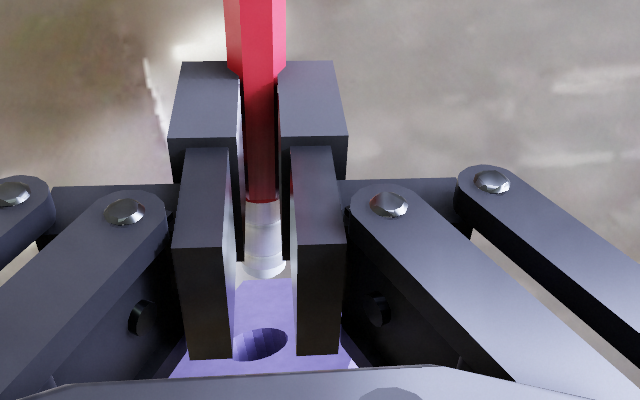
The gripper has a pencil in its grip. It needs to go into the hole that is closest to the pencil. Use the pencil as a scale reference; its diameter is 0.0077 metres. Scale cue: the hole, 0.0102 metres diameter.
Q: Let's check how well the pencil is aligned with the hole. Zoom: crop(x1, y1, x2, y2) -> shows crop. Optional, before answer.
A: crop(60, 40, 420, 400)
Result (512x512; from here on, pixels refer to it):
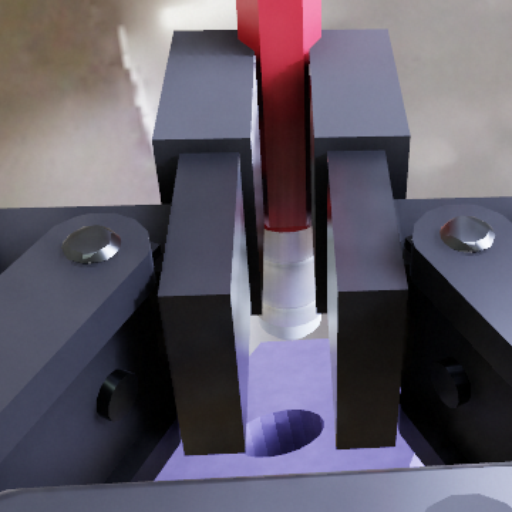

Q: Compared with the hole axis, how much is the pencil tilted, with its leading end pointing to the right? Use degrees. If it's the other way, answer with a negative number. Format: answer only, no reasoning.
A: -6

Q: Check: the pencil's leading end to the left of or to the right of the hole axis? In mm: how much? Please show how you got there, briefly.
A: Leading end at (290, 323), hole at (278, 432)
Gap along the axis ≈ 12.4 mm
Pushed straight in, it lands at (310, 425)
Its miss has a component of 33.0 px to the right
Scale that way ≈ 9.05 px/mm
Offset = 33.0 / 9.05 = 3.6 mm
Answer: 3.6 mm right

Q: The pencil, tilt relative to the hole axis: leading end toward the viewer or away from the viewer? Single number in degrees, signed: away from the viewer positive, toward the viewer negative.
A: 24

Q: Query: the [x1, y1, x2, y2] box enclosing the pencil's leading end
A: [258, 301, 321, 345]

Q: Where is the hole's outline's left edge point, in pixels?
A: (232, 443)

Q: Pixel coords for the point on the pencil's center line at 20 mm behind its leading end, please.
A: (284, 169)

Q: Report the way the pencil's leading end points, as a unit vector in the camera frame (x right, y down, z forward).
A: [-0.03, 0.79, 0.61]

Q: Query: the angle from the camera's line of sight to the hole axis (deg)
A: 63

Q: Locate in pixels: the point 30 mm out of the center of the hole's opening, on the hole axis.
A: (223, 171)

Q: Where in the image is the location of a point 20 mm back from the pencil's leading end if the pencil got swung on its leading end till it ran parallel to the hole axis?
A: (253, 142)
